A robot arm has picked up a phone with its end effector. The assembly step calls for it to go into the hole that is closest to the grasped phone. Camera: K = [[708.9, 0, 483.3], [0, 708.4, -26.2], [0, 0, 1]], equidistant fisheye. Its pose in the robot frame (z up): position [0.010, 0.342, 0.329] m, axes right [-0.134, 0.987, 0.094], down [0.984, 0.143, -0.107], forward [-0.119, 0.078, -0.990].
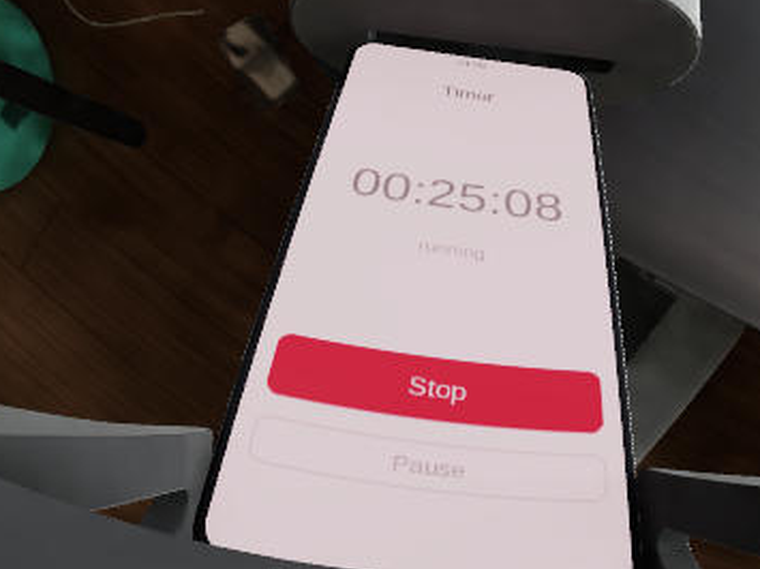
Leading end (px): (470, 64)
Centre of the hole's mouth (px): (492, 53)
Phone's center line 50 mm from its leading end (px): (459, 173)
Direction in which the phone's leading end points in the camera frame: [0.04, -0.45, 0.89]
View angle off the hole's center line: 69°
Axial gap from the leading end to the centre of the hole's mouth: 3.8 mm
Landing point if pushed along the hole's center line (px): (471, 53)
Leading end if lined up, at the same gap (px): (491, 64)
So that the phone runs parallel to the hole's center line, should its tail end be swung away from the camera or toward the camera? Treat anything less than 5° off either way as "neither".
Away
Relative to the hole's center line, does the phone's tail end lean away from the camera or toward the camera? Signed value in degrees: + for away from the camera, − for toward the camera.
-35
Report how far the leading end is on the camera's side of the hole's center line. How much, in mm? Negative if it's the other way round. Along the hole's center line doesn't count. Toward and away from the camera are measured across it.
-2.0
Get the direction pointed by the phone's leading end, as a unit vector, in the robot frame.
[-0.56, 0.05, -0.83]
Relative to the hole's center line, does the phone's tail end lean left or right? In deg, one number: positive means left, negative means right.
-1
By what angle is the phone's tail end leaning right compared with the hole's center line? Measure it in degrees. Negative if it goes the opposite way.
+1
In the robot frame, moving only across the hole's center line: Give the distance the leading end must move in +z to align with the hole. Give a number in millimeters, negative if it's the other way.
+2.5
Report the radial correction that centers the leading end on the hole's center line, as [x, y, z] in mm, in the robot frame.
[-0.9, 6.4, 2.5]
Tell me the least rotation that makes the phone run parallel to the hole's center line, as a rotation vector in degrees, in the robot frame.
[-1, 35, 3]
